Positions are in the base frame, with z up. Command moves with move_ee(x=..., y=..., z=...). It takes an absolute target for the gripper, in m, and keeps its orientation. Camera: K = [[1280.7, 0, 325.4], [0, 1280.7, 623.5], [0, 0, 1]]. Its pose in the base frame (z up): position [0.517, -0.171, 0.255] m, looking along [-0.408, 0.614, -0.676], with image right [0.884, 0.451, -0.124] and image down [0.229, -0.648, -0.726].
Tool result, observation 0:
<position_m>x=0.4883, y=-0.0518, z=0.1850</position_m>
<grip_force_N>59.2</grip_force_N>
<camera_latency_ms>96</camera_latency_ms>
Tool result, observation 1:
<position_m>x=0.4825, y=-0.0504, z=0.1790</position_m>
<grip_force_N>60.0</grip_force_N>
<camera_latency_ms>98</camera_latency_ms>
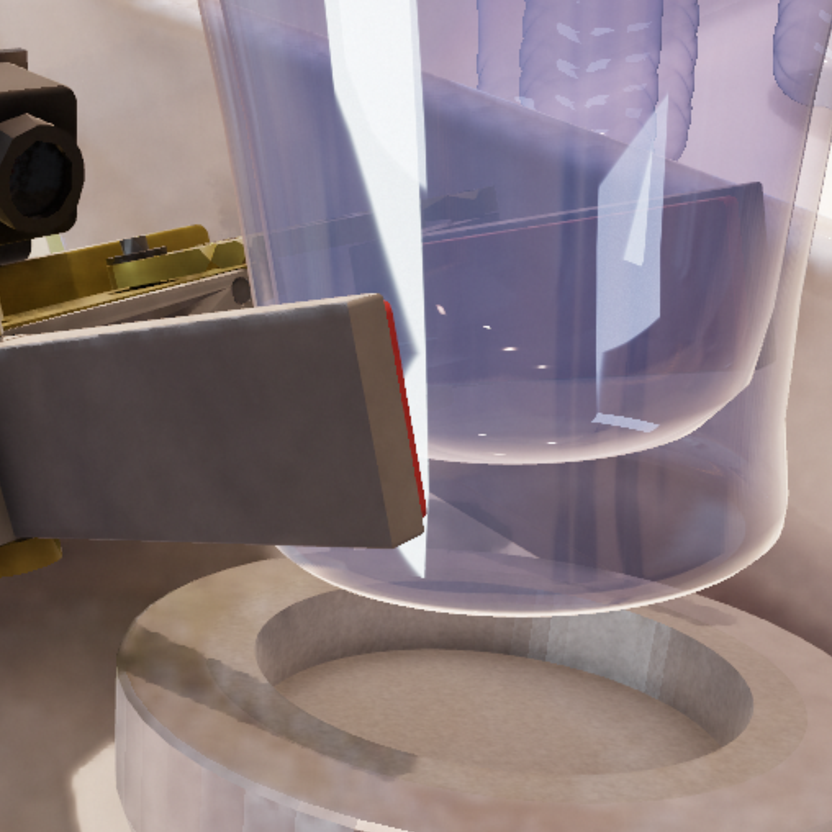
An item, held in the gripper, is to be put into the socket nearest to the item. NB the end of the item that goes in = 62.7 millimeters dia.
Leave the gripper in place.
move_ee(x=0.4825, y=-0.0504, z=0.1790)

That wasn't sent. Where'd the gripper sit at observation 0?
x=0.4883, y=-0.0518, z=0.1850

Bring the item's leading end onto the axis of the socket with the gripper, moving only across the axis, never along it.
move_ee(x=0.4822, y=-0.0497, z=0.1787)
